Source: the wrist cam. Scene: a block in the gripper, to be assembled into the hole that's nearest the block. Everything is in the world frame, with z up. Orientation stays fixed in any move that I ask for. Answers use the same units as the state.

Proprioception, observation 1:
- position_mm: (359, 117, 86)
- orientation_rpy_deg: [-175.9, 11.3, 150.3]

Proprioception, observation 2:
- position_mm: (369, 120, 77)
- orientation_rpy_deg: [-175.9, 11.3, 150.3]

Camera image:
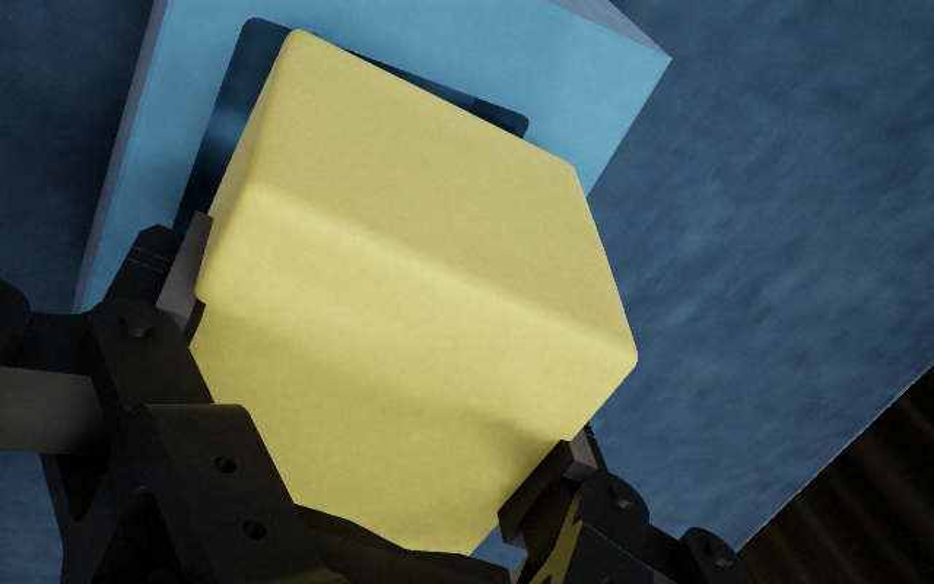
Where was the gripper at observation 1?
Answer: (359, 117, 86)
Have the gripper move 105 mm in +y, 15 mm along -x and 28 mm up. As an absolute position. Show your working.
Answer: Now at (369, 120, 77)
Move by (-15, 105, 28)
x: 369 - 15 = 354
y: 120 + 105 = 225
z: 77 + 28 = 105
So: (354, 225, 105)
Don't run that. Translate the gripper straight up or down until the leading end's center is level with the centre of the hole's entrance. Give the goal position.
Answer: (369, 120, 67)
